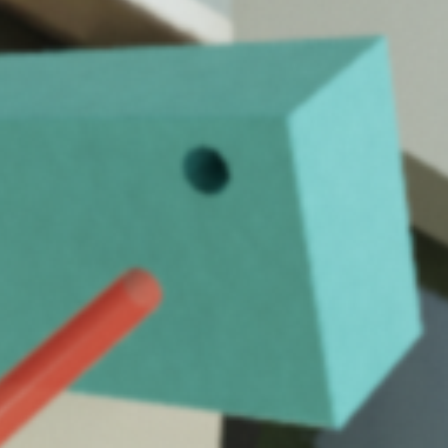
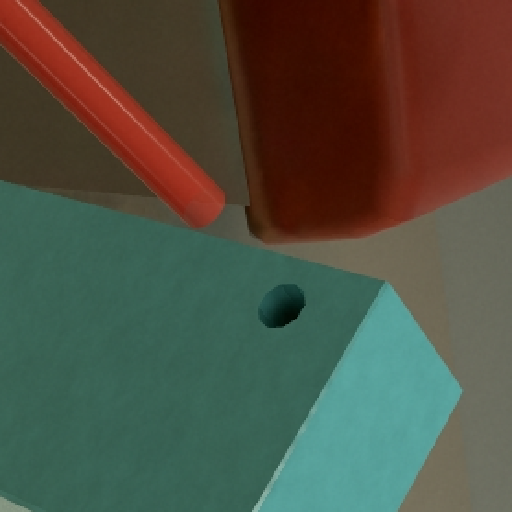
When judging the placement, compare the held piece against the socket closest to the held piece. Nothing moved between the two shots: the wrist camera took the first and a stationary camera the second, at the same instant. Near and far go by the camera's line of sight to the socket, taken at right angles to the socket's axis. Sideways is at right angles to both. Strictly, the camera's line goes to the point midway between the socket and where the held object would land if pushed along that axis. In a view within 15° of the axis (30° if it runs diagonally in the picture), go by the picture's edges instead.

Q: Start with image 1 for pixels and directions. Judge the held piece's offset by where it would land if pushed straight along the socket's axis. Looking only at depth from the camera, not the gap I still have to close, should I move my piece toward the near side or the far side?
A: Toward the far side.
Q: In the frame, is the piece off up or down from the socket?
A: down
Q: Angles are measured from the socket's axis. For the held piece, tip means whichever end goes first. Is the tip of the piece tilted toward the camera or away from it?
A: toward
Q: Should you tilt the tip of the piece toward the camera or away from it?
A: away
